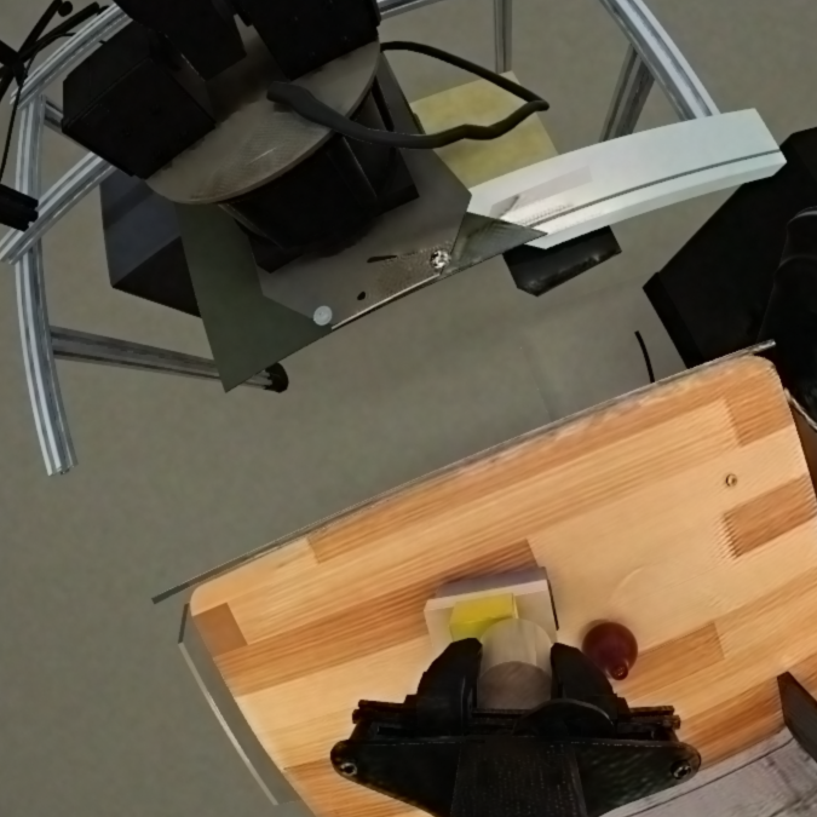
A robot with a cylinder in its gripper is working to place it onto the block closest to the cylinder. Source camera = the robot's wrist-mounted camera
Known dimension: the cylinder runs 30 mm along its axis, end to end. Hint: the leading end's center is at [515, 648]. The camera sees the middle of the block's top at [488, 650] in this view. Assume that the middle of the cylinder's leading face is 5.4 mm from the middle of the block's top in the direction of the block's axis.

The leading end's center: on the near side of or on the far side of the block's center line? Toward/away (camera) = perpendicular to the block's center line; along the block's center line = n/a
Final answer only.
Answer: near side

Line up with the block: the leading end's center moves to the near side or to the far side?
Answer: far side

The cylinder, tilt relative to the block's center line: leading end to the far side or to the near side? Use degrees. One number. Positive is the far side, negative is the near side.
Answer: -10

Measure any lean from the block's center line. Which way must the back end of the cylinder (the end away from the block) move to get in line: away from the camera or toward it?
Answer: Toward it

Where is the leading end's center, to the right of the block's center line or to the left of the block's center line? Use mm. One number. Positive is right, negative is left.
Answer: 11

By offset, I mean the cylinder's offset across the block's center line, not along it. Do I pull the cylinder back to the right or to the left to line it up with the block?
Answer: left
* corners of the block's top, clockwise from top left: [447, 624], [514, 612], [528, 675], [463, 685]
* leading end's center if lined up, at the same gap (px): [487, 655]
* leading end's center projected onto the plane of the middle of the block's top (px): [515, 643]
